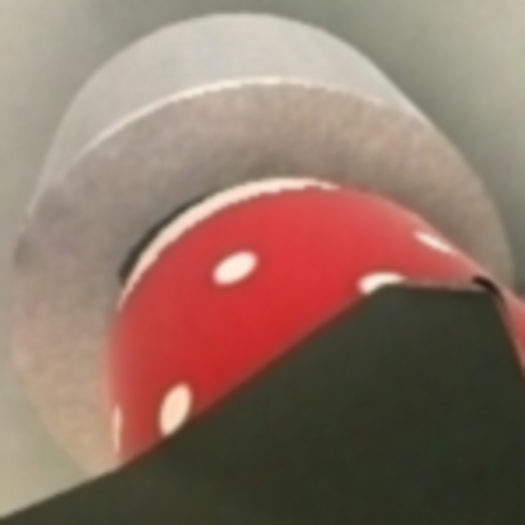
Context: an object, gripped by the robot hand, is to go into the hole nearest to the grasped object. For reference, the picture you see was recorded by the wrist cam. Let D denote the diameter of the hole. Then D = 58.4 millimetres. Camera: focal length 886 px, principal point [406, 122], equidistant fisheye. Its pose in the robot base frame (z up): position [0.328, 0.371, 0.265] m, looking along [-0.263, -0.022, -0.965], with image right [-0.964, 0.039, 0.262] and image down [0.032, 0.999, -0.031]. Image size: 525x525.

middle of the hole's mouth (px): [268, 334]
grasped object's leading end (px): [276, 332]
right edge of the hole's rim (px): [426, 294]
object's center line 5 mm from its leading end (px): [284, 346]
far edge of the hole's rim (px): [301, 457]
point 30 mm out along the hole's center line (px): [294, 434]
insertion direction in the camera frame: [-0.26, -0.29, 0.92]
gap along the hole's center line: 14 mm
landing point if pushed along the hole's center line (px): [265, 292]

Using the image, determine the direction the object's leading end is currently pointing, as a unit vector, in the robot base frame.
[0.12, -0.26, -0.96]

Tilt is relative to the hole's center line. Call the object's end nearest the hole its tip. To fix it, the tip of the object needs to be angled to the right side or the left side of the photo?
It needs to be angled to the right side.

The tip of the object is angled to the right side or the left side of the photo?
It is angled to the left side.

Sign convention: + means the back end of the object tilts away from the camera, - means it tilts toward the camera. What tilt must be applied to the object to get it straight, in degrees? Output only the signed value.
+2

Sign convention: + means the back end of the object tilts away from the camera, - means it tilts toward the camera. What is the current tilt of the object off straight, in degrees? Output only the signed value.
-2

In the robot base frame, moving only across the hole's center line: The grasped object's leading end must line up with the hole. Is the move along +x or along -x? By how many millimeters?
0 mm

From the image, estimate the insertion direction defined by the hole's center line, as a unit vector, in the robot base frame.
[0.00, -0.32, -0.95]

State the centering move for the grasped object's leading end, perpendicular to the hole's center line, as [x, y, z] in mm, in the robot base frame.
[-0.3, 8.2, -2.8]

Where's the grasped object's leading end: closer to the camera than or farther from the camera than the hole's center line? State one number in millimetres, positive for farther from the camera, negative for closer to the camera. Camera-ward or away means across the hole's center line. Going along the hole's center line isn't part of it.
-9

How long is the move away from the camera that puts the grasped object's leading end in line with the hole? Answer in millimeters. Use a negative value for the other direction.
9
